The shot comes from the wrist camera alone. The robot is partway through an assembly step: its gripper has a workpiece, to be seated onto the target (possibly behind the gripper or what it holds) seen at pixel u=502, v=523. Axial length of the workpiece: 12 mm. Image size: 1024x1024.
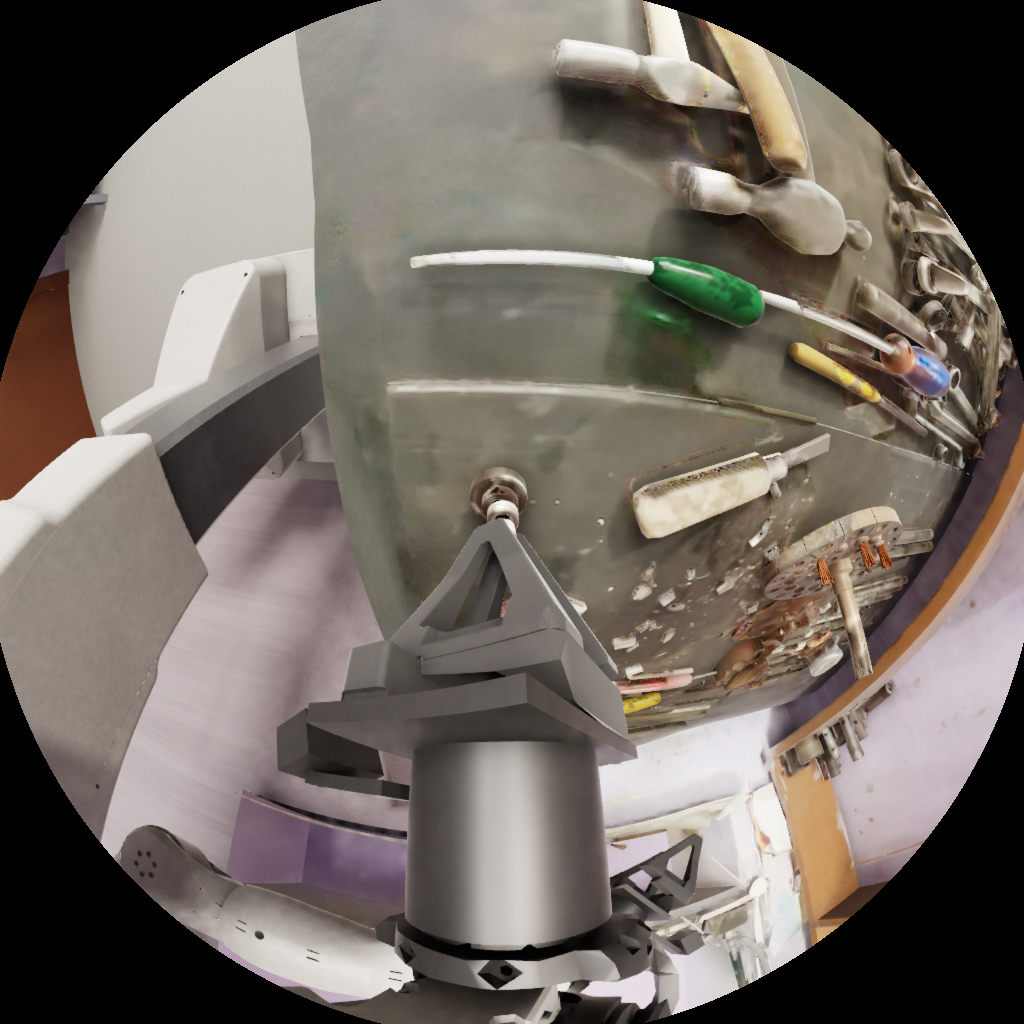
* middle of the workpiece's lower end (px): [502, 526]
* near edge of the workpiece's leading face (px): [502, 517]
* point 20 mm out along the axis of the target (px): [502, 550]
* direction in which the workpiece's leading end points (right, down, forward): [-0.08, -0.64, 0.76]
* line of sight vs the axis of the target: 38 degrees
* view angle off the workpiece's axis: 42 degrees
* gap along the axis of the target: 6.4 mm
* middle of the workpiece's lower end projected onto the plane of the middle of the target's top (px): [502, 518]
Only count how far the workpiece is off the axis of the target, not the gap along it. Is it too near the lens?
Yes
